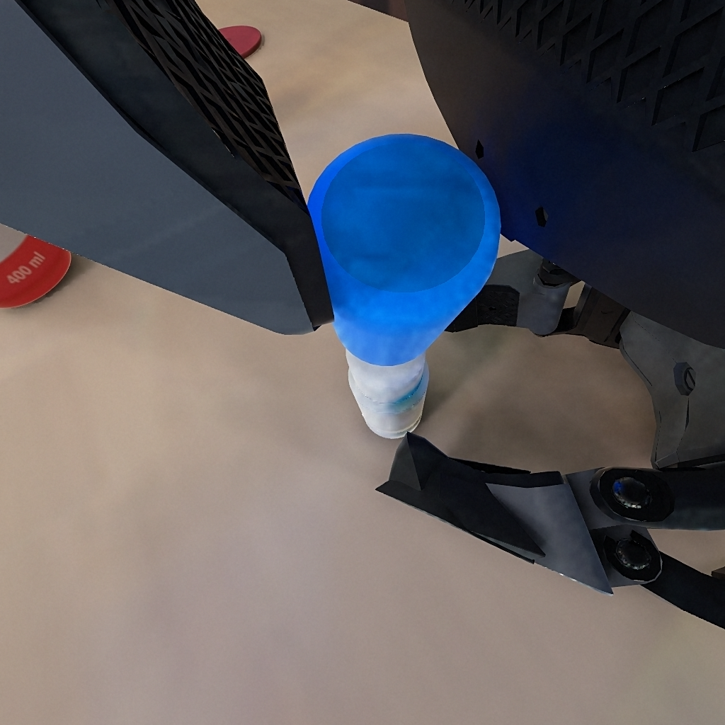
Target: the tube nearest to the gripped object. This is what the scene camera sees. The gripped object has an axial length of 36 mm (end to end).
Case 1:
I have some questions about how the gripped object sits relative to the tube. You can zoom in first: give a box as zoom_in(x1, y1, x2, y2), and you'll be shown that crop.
zoom_in(140, 30, 560, 450)
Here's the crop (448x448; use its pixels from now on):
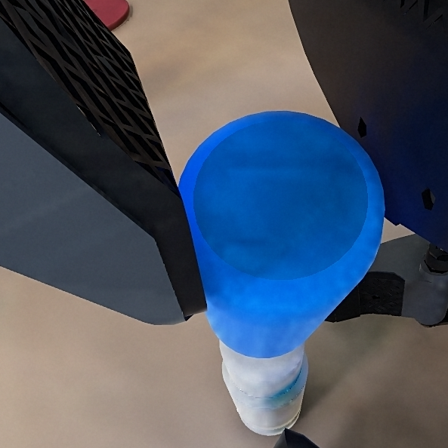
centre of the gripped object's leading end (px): [262, 302]
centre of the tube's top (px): [261, 337]
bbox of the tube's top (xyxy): [219, 302, 305, 378]
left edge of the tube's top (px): [218, 342]
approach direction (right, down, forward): [0.12, 0.42, 0.90]
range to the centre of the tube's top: 8.1 cm
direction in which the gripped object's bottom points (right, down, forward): [0.03, 0.14, 0.99]
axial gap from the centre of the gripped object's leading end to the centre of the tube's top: 13.5 mm
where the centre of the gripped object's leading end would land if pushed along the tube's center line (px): [265, 332]
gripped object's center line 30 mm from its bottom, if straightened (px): [251, 172]
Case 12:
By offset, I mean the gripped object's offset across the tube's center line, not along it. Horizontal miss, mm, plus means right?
1.1 mm
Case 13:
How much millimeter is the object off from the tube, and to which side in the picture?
1.1 mm to the right
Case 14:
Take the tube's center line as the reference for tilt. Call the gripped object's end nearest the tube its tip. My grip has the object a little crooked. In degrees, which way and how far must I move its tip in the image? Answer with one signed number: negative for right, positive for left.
-4°
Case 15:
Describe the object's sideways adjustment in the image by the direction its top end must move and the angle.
Left, 4°
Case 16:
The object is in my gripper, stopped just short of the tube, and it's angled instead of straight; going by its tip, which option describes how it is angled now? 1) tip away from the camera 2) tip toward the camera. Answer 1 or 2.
1
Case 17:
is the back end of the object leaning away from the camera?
no
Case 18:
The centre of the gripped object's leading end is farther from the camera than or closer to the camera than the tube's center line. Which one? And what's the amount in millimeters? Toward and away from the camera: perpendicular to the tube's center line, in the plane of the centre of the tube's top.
farther, 1.3 mm
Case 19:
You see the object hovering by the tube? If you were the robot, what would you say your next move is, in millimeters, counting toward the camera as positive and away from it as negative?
+1.3 mm
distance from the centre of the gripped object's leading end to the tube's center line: 1.7 mm
